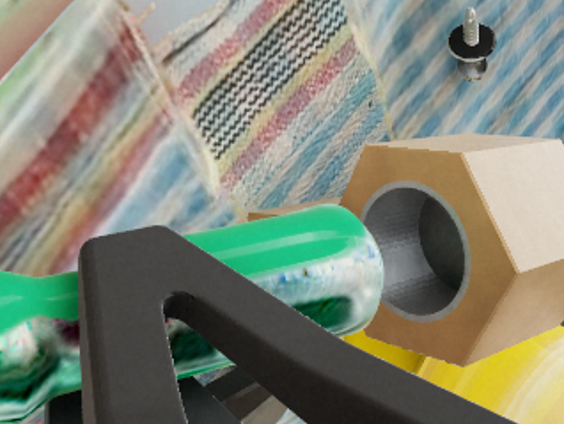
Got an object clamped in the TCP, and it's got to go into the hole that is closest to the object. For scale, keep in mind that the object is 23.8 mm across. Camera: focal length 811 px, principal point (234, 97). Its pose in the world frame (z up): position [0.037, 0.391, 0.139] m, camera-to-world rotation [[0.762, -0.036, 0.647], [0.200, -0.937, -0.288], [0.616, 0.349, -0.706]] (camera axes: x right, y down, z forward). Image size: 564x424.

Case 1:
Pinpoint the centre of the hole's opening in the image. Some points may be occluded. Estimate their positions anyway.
(410, 250)

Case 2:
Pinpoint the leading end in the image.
(355, 263)

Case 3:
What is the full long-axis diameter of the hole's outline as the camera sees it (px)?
131 px

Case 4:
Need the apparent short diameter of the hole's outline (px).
99 px

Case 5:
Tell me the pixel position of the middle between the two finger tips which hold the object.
(103, 284)

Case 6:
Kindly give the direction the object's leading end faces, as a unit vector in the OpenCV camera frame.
[0.81, -0.04, 0.58]

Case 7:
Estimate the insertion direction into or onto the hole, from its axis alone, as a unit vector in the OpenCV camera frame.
[0.76, -0.04, 0.65]

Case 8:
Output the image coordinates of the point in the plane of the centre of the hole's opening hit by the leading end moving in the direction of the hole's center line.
(437, 242)

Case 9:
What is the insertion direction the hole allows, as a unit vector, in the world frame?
[1.00, 0.00, 0.00]

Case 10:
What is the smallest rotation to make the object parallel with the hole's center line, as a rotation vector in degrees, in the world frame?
[0, 5, -2]

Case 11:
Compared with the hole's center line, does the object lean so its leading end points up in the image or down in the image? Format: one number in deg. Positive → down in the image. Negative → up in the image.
1.2

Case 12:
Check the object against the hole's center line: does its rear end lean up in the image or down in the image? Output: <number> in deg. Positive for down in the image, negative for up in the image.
-1.2

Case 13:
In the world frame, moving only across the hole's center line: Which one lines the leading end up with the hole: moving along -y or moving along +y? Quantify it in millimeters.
-y, 5 mm

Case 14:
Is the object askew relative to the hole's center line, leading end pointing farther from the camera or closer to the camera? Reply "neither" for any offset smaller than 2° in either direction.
closer

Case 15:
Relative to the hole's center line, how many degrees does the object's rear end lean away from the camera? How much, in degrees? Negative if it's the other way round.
4.9

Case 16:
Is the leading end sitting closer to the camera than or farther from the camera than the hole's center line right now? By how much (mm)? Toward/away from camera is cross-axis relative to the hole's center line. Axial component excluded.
closer, 8 mm

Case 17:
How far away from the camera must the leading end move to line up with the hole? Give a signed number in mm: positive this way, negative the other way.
8

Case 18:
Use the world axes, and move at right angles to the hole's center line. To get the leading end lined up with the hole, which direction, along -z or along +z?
-z
